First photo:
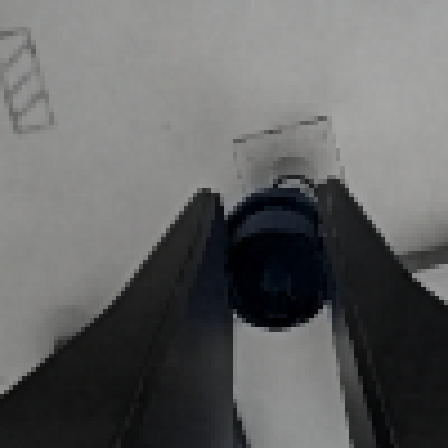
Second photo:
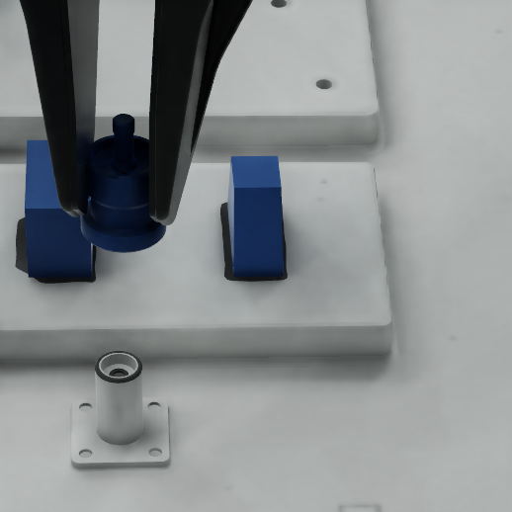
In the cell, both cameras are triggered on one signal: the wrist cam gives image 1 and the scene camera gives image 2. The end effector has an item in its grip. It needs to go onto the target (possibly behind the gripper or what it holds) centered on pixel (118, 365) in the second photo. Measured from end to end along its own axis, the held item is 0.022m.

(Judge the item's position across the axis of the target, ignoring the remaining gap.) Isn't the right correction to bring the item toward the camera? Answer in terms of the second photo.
No
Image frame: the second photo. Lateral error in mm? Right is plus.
1 mm
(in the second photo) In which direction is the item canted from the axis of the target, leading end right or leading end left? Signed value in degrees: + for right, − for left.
-1
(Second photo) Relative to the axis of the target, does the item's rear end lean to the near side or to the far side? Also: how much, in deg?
3 degrees to the far side
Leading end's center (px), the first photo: (277, 238)
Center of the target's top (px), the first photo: (293, 200)
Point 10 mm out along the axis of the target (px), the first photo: (294, 216)
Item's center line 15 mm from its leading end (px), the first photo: (276, 281)
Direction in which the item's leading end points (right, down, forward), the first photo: [-0.03, -0.09, 1.00]
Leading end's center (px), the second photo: (123, 229)
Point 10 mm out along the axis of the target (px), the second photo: (117, 321)
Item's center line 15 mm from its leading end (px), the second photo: (123, 154)
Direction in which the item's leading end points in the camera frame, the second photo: [-0.08, 0.76, 0.64]
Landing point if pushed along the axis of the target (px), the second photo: (127, 379)
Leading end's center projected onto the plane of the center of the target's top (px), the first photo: (278, 179)
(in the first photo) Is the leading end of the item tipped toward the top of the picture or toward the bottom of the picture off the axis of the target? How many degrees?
4 degrees up
